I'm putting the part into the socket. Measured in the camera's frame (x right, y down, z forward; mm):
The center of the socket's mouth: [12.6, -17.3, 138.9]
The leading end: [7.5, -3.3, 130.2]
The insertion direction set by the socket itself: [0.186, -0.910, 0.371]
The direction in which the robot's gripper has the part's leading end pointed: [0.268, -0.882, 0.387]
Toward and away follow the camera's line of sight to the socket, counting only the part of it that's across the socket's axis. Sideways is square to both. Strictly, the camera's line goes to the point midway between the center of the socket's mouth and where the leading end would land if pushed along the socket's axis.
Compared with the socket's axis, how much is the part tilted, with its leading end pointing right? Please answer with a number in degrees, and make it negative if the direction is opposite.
5

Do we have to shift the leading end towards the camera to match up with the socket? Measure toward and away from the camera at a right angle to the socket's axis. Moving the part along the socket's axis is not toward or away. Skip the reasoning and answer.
No

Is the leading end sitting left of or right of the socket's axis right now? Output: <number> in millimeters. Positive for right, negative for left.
-2.1

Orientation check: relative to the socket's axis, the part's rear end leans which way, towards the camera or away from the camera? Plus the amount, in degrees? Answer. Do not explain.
1° towards
